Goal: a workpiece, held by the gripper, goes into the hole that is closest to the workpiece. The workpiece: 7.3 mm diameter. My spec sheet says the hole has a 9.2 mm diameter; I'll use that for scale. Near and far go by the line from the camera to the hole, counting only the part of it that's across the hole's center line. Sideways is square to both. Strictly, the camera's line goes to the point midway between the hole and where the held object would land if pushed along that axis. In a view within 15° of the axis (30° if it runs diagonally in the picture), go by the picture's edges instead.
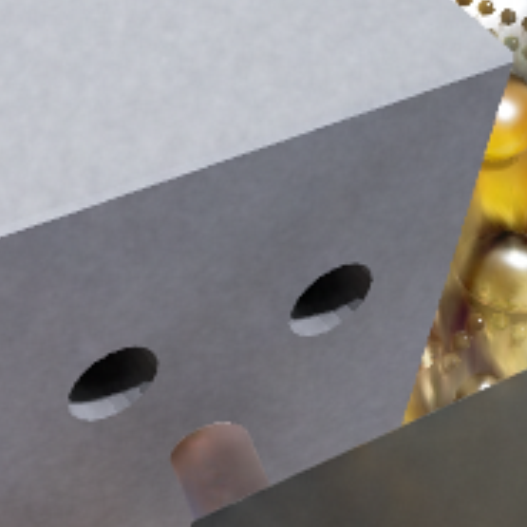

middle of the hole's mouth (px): [113, 384]
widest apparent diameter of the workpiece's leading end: 83 px
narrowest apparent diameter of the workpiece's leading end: 36 px
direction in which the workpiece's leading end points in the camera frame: [-0.27, -0.75, 0.60]
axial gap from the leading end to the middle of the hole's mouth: 8.3 mm
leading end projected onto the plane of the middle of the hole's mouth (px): [159, 375]
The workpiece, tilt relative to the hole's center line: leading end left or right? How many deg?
right, 12°
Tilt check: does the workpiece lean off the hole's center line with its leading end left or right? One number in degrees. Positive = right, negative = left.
12
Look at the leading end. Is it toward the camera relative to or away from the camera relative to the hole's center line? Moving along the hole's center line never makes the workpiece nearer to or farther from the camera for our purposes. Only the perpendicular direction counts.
away
